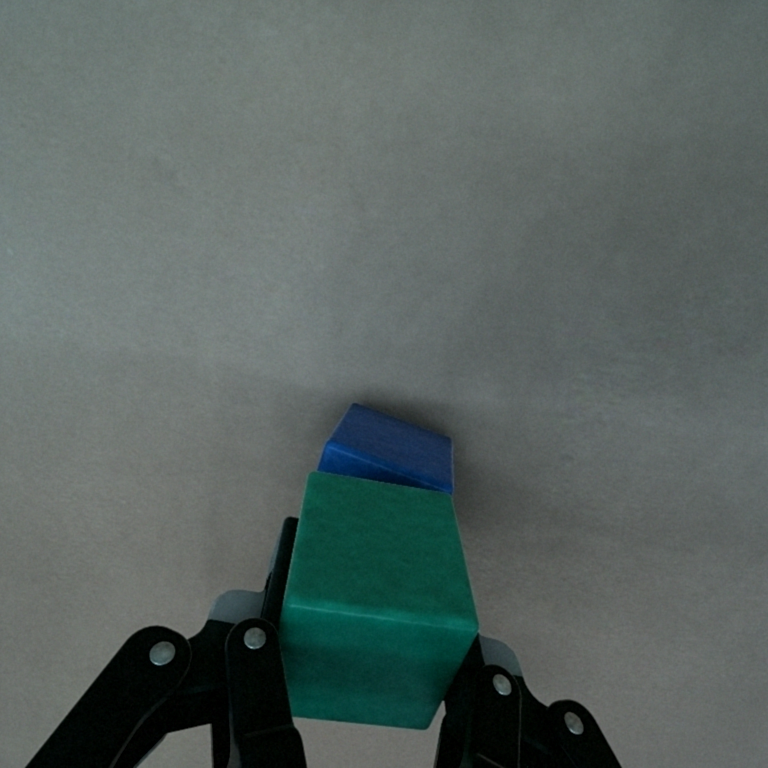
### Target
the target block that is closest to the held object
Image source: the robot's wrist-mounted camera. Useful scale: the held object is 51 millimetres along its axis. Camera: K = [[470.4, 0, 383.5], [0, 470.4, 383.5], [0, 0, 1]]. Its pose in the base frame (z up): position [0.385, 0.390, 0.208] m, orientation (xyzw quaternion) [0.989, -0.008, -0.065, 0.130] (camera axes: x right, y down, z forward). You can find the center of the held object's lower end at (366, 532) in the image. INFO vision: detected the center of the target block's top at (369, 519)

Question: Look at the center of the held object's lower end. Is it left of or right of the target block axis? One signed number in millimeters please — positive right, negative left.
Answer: 0.4

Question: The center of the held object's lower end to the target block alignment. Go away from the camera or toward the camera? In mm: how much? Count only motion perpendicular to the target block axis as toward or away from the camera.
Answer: 0.5 mm away

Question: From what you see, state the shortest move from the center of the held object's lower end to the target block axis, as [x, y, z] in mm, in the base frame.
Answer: [-0.5, -0.4, 0.0]

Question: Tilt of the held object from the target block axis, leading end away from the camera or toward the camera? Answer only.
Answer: toward

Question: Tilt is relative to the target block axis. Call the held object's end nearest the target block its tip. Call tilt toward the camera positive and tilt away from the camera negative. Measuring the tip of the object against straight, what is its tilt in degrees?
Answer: +11°

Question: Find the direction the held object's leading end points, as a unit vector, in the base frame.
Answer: [-0.14, 0.23, -0.96]

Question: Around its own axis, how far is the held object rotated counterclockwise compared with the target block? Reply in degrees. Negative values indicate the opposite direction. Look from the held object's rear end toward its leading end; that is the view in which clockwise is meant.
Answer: 5

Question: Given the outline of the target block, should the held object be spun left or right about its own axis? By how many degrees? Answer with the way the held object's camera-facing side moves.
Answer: 5 deg right

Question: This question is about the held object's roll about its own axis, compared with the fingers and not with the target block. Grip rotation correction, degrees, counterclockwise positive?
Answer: -6°

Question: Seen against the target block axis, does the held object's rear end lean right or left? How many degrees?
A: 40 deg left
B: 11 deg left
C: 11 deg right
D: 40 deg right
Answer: C

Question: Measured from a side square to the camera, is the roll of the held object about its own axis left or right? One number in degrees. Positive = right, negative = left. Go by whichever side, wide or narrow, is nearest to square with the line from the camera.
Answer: 12

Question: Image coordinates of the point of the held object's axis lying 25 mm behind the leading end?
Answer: (366, 592)

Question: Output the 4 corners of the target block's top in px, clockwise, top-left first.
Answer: (326, 441), (454, 489), (410, 592), (291, 547)

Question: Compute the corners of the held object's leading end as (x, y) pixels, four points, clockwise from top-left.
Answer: (309, 467), (452, 491), (415, 587), (289, 569)

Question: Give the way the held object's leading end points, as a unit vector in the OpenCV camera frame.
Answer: [-0.02, -0.47, 0.88]

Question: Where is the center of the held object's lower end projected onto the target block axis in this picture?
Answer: (365, 533)

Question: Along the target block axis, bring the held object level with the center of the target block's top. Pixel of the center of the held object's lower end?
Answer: (370, 518)
